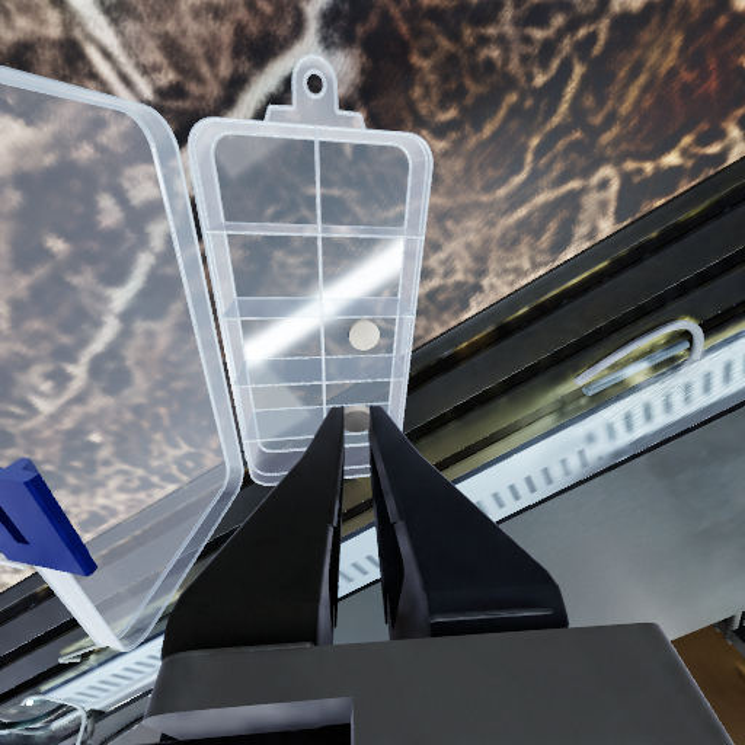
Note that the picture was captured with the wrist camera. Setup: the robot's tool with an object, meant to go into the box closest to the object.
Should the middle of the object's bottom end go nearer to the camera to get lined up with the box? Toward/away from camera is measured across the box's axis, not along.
No

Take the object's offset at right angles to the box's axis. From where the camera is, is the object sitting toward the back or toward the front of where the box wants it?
front

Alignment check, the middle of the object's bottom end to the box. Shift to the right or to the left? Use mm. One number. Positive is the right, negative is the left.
+3.8

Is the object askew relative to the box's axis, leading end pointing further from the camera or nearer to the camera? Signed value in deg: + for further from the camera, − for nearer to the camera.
-10.9
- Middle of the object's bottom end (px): [356, 413]
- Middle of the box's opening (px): [365, 408]
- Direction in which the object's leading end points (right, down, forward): [-0.08, -0.67, 0.73]
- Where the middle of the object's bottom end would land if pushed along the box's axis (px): [354, 403]
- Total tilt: 12.8 degrees
